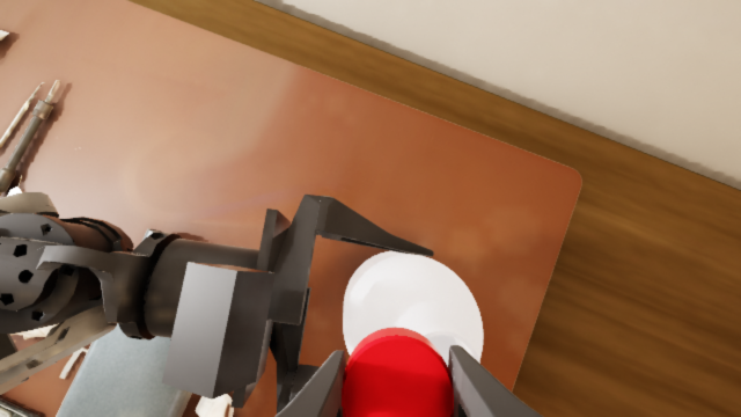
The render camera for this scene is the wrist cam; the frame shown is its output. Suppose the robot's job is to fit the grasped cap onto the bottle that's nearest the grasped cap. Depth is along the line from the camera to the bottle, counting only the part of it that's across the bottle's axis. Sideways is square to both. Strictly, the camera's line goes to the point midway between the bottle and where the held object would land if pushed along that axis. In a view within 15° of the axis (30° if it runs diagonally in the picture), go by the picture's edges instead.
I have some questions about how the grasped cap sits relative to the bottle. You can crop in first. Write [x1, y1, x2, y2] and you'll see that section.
[260, 77, 600, 417]
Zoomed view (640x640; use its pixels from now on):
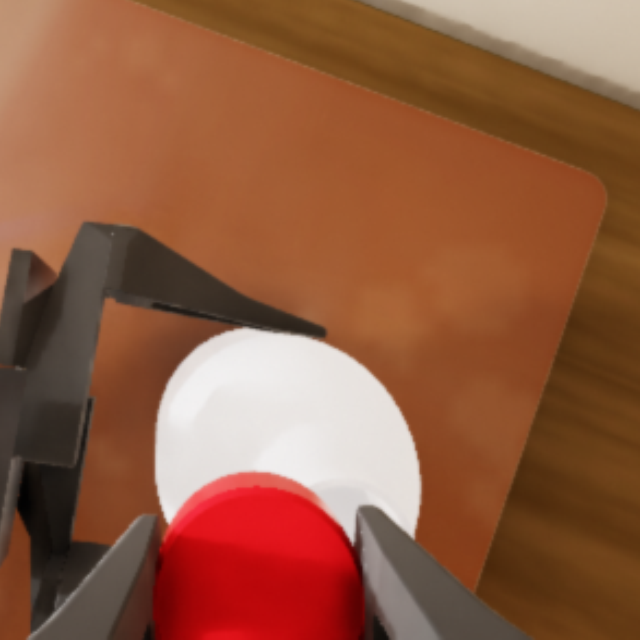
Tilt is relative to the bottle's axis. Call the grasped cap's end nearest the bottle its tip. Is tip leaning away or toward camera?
away
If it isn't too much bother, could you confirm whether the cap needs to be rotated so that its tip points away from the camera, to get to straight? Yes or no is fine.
No
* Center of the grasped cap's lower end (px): (255, 571)
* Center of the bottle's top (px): (343, 553)
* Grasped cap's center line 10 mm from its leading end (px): (257, 590)
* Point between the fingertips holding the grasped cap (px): (256, 546)
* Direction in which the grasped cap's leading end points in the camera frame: [0.03, 0.17, 0.98]
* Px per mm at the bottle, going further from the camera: 6.2
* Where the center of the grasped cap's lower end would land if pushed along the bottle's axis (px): (252, 560)
